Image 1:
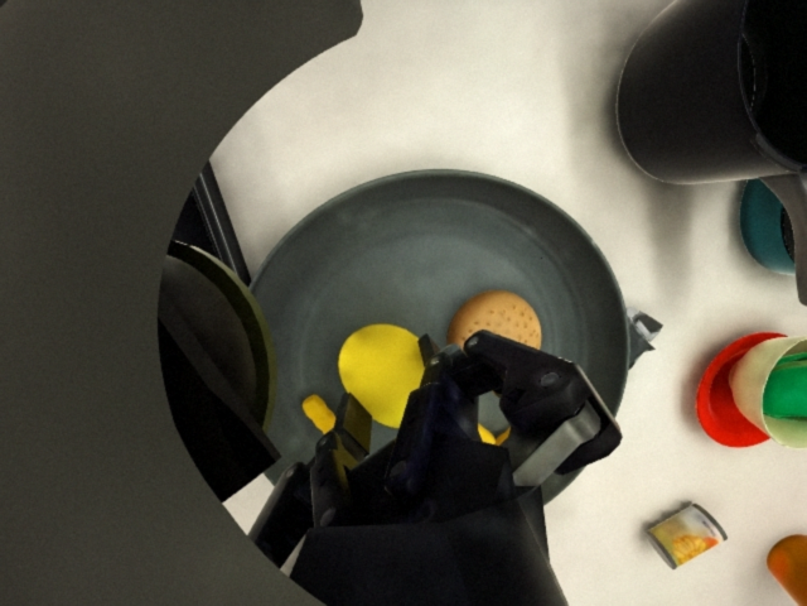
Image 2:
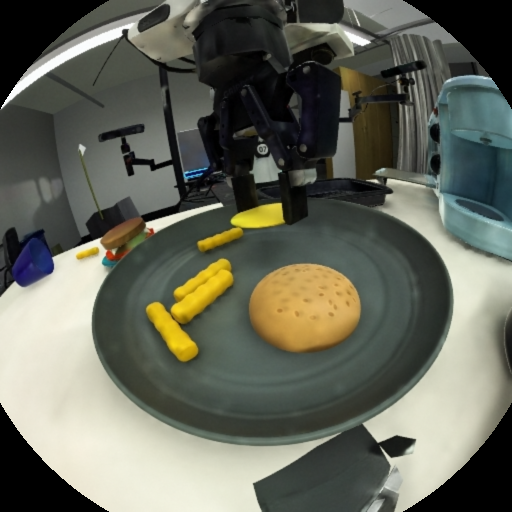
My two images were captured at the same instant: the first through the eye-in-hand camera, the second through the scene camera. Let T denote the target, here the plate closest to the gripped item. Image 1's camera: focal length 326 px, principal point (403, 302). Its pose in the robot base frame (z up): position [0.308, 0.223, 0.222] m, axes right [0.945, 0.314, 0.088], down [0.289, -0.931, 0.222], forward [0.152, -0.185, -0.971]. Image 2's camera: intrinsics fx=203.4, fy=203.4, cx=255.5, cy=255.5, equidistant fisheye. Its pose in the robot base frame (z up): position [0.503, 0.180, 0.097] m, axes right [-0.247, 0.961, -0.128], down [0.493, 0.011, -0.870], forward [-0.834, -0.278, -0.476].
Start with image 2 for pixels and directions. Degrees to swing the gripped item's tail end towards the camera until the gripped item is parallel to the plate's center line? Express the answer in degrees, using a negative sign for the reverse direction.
1
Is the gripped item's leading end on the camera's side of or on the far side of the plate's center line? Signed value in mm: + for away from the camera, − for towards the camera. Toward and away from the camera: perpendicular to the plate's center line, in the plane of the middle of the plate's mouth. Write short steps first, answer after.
Image 2: leading end at (270, 214), plate at (263, 238)
Image 1: leading end at (393, 376), plate at (439, 383)
Let g be the gap along the axis, d the offset away from image 2's camera, and s the offset to the right in image 2
s ≈ 7.4 mm
In image 2 it looks 19.2 mm out along the axis: 0.91 g + 0.4 d - 0.01 s = 19.2
In image 1 it looks -23.1 mm across the axis (right is positive): -0.89 d + 0.45 s = -23.1
Solving: g = 8.1 mm, d = 29.7 mm
So: 29.7
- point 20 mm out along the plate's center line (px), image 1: (446, 400)
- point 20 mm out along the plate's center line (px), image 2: (260, 211)
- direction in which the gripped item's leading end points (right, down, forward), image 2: [0.12, 0.88, 0.45]
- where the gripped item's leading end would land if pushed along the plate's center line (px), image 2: (271, 223)
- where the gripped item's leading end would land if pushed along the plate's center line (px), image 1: (392, 370)
